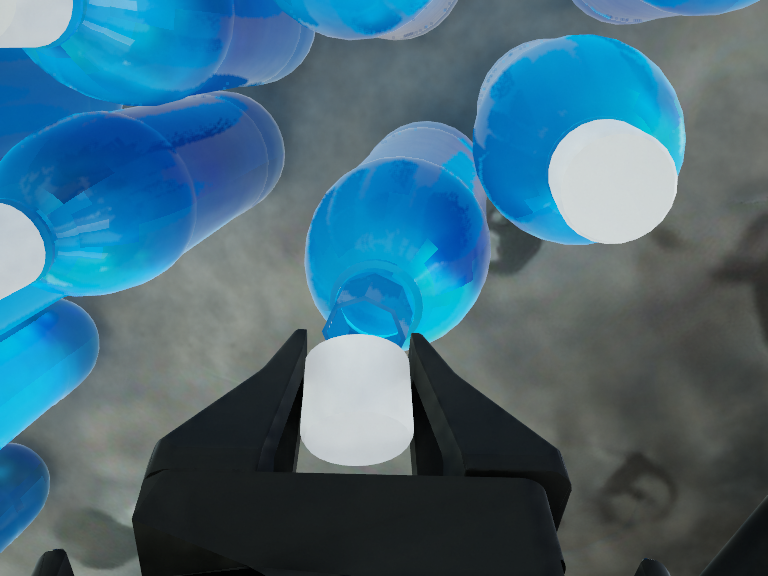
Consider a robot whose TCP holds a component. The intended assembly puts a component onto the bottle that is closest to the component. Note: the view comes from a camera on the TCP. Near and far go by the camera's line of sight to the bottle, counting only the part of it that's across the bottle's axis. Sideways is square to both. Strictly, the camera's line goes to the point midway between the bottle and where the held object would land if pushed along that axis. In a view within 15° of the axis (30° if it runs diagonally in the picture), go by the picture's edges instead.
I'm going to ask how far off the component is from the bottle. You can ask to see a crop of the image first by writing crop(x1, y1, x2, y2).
crop(240, 280, 440, 480)
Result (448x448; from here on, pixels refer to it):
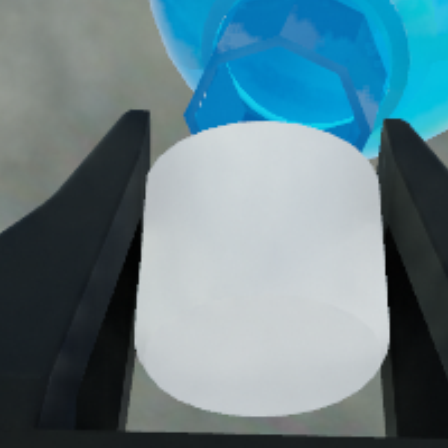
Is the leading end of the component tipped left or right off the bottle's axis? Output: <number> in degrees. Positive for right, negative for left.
-18
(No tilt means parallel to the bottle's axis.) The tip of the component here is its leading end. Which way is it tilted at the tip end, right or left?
left
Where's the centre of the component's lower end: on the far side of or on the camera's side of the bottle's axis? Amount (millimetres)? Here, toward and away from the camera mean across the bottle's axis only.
6.3 mm to the far side
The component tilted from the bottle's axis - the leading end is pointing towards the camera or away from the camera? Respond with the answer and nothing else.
towards
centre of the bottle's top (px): x=276, y=124
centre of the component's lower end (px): x=262, y=195
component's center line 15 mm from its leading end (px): x=262, y=294
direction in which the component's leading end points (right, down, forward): [-0.03, -0.73, 0.68]
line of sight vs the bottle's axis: 26 degrees
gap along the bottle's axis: 8.3 mm
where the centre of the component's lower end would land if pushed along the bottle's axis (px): x=272, y=167
